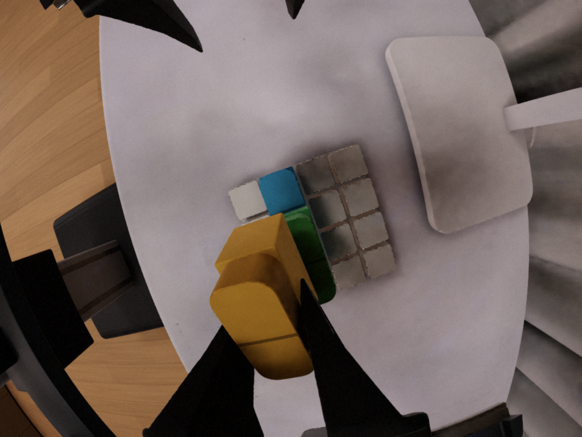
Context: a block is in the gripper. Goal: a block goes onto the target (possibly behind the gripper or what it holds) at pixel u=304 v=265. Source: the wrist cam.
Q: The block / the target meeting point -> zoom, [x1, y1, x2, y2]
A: [150, 160, 390, 400]
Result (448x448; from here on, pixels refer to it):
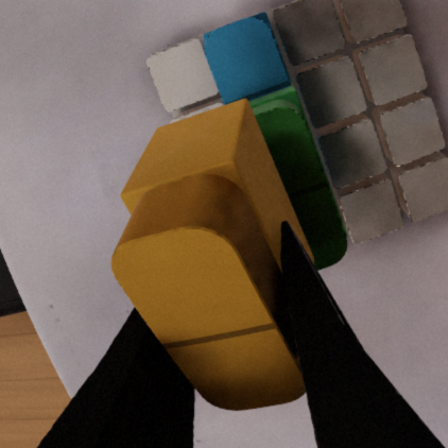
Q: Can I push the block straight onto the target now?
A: No. Tilt the block's tail end 2° to the right and 15° toward the viewer, pivoting on its leading end. Shift the block 15.8 mm to the right and 2.8 mm away from the viewer. Then slide it straight on.
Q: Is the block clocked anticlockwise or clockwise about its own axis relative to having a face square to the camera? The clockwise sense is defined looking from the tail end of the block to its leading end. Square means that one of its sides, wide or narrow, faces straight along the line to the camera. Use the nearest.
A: Anticlockwise
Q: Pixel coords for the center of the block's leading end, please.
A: [239, 198]
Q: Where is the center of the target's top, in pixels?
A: [288, 197]
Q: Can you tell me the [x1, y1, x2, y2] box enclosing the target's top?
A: [225, 108, 348, 276]
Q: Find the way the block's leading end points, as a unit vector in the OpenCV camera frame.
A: [0.05, -0.38, 0.92]
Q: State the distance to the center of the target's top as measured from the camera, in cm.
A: 16.9 cm
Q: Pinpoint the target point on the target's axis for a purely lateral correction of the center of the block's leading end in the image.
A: [290, 207]
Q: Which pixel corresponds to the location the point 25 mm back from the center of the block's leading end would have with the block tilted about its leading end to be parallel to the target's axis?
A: [234, 228]
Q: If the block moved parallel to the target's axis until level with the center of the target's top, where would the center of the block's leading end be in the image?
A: [241, 188]
